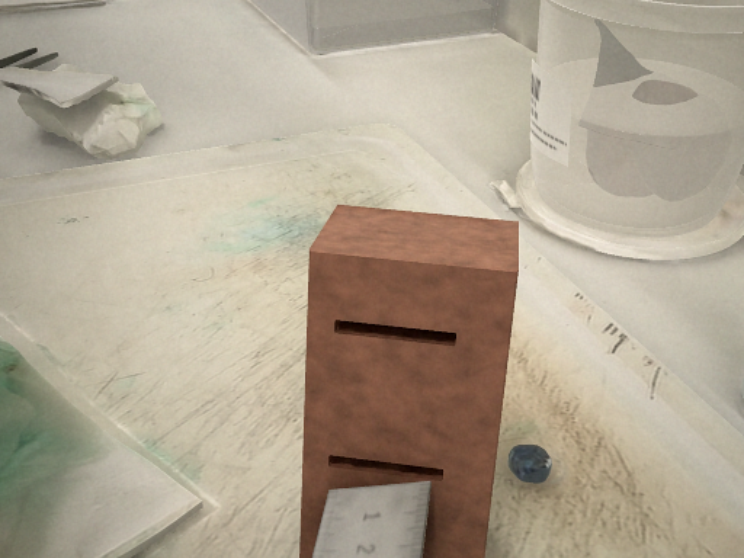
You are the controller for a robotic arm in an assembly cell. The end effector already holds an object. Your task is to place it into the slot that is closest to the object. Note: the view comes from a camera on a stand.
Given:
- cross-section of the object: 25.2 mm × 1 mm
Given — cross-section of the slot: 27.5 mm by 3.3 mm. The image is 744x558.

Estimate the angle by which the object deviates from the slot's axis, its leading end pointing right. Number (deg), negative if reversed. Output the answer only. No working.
-2.1

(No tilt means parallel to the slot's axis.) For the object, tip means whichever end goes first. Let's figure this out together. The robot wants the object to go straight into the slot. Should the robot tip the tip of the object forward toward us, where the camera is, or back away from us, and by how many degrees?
Back away from us, 9.8 degrees.

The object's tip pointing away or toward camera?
toward

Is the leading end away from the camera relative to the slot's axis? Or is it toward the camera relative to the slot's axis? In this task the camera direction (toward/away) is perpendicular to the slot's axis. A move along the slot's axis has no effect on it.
away

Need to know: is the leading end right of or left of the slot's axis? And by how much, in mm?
0 mm

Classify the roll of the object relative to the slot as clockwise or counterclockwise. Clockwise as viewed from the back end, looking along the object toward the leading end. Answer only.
counterclockwise

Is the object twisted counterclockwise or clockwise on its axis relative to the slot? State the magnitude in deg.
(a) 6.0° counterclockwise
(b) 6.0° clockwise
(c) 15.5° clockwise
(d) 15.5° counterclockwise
d

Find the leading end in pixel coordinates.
[379, 486]

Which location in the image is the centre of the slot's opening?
[385, 468]

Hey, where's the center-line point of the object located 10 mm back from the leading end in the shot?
[373, 517]

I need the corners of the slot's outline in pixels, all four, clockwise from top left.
[329, 455], [443, 469], [442, 481], [328, 466]

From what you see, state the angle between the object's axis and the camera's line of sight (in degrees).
43.9°

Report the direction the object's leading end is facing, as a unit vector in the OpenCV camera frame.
[0.14, -0.51, 0.85]

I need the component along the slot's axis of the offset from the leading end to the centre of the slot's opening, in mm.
2 mm

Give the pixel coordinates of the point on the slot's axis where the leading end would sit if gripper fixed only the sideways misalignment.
[384, 472]

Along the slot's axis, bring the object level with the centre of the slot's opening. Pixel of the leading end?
[380, 482]

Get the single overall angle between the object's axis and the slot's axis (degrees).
10.0°
